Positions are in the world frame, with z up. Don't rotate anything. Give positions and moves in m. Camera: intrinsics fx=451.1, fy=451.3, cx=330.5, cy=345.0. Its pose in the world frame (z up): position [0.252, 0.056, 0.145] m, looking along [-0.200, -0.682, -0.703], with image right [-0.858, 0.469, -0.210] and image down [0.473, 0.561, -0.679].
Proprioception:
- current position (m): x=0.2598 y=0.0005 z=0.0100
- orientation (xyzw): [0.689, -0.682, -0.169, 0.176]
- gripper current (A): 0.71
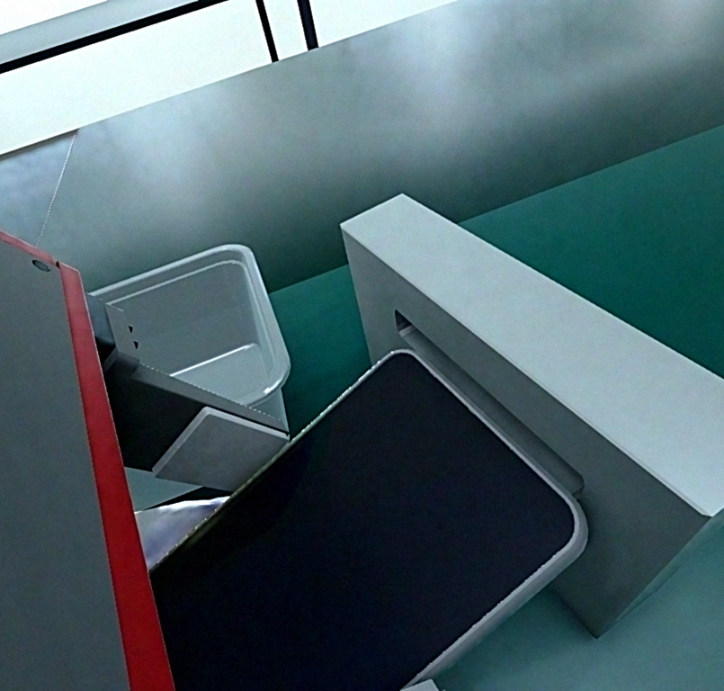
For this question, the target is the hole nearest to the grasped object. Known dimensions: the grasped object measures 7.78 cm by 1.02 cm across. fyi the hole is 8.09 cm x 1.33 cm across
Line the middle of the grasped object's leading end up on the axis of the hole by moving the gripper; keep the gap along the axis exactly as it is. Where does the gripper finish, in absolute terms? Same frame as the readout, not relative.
x=0.2598 y=-0.0103 z=0.0098

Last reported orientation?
[0.689, -0.682, -0.169, 0.176]
